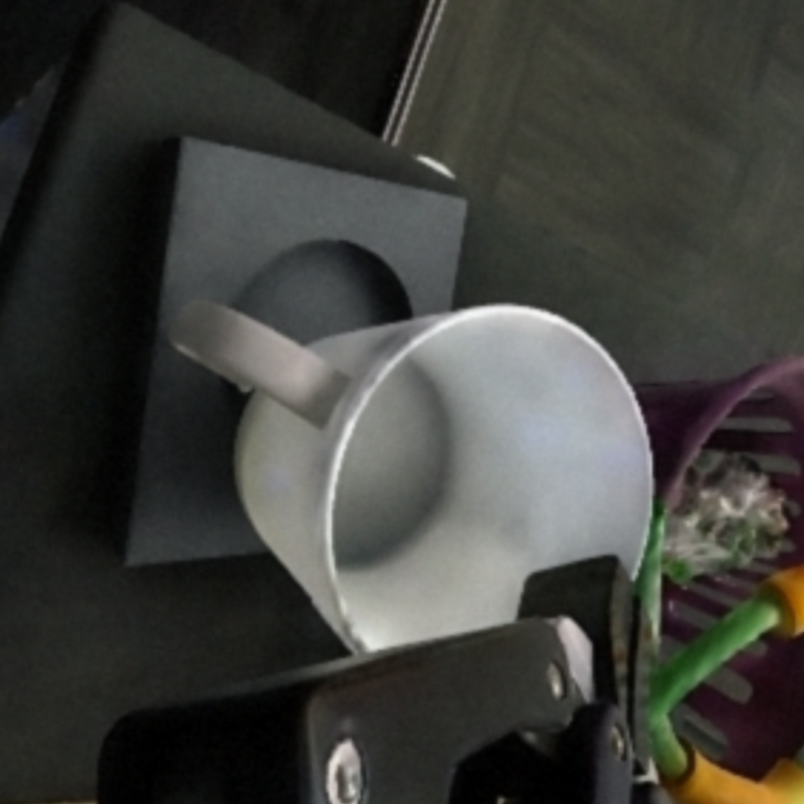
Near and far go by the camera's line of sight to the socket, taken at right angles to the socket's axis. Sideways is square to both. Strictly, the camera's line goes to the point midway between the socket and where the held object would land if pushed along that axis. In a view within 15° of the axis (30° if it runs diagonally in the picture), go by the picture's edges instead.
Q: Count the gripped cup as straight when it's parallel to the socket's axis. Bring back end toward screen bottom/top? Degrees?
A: Toward screen bottom, 7°

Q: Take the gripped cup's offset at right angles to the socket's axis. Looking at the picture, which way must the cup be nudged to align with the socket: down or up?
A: Up

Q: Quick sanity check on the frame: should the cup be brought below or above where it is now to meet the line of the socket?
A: Above

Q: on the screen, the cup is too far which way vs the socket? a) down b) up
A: a

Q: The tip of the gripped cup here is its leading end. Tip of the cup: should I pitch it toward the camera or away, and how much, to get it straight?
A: Toward, 11°

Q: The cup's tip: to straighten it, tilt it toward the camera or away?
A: Toward, by 11°.

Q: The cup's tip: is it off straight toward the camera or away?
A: Away, by 11°.
